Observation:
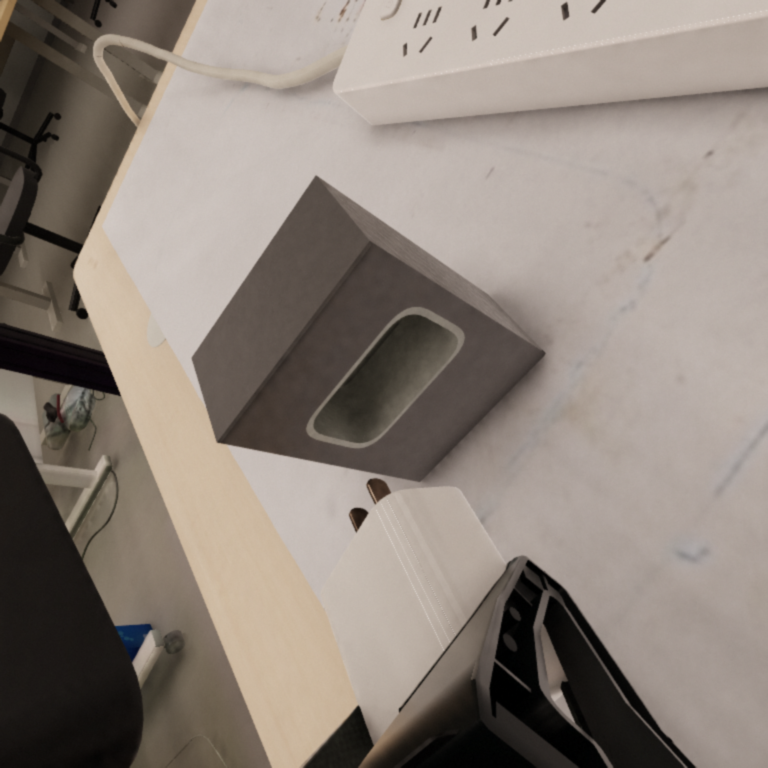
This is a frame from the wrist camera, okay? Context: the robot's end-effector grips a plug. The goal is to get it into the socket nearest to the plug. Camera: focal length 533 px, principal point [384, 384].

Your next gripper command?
Turn the plug 16° clockwise, as seen from its rear end. Move the plug 21.5 mm to the right and 6.9 mm nearer to the camera. Then slide it straight in.
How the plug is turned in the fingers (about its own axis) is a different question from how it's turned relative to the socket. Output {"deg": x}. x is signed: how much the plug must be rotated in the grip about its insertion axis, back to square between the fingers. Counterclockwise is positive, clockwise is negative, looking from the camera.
{"deg": -16}
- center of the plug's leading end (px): [364, 494]
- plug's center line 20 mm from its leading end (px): [392, 554]
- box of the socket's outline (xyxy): [313, 314, 457, 443]
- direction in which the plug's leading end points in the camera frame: [-0.39, -0.65, 0.65]
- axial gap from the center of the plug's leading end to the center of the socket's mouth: 25.6 mm
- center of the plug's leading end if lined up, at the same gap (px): [424, 444]
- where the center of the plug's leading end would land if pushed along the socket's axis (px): [332, 430]
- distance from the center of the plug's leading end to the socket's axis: 22.6 mm
